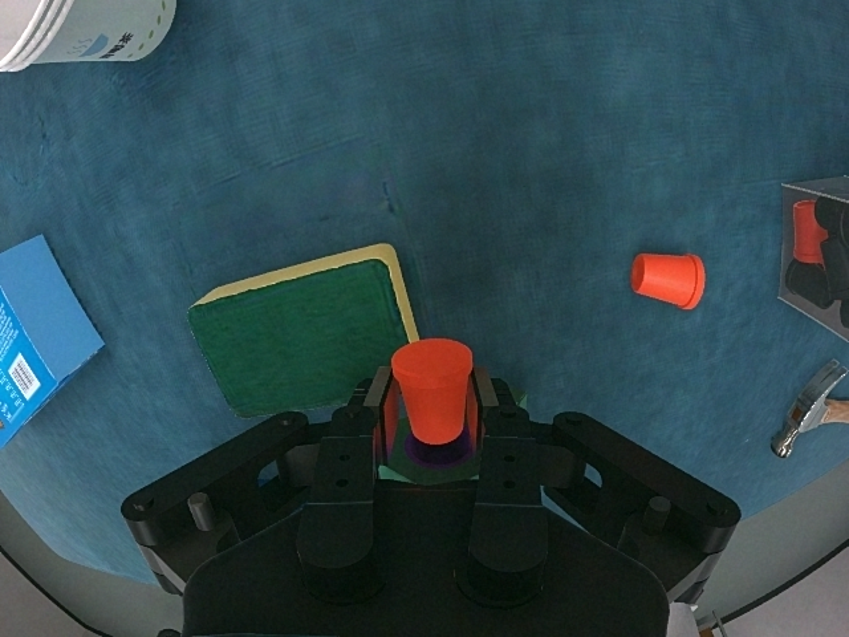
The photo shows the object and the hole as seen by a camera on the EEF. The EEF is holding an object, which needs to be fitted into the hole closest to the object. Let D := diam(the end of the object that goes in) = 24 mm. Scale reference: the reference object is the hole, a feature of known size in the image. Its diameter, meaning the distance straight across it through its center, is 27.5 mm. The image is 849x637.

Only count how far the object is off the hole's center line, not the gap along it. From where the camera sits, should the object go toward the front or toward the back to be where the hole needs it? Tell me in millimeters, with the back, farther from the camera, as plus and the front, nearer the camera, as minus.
+11.1 mm
